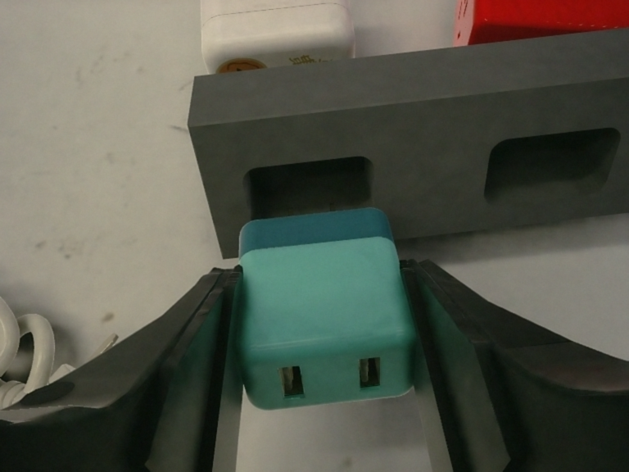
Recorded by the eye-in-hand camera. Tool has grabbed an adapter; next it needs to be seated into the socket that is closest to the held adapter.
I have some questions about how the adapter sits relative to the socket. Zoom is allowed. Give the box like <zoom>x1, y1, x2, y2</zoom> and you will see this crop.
<zoom>110, 50, 490, 430</zoom>
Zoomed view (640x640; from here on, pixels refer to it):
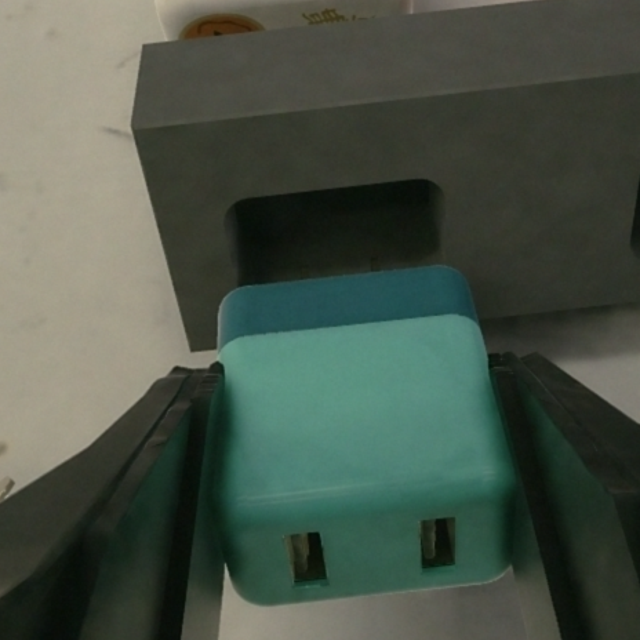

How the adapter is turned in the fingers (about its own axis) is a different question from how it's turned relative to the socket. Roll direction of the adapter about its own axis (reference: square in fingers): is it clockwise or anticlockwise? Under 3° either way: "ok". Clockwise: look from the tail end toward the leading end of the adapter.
ok

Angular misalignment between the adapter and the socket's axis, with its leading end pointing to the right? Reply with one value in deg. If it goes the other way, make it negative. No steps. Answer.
1

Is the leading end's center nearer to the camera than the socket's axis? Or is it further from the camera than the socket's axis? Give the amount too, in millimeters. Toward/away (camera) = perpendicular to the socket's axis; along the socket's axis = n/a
nearer, 4 mm

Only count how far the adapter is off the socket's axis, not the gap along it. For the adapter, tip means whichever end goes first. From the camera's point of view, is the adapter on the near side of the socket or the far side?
The near side.

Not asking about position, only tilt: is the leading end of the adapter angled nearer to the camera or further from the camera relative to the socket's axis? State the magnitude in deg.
0°

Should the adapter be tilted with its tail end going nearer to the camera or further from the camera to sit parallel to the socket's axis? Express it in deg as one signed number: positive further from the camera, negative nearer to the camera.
0

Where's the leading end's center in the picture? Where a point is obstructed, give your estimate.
[340, 268]

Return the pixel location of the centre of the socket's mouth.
[338, 245]

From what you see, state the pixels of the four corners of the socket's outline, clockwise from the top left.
[219, 201], [444, 175], [446, 285], [241, 309]

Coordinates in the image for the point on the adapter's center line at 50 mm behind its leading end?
[364, 485]

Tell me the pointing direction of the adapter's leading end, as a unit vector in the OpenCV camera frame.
[-0.07, -0.67, 0.74]

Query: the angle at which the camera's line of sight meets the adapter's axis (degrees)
39°

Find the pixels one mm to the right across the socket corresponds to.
5.1

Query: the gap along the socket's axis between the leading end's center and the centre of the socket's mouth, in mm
12 mm

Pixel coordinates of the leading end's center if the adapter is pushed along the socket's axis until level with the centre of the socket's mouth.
[335, 228]

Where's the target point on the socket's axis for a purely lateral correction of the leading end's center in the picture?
[343, 285]

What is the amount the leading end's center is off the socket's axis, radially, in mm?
4 mm
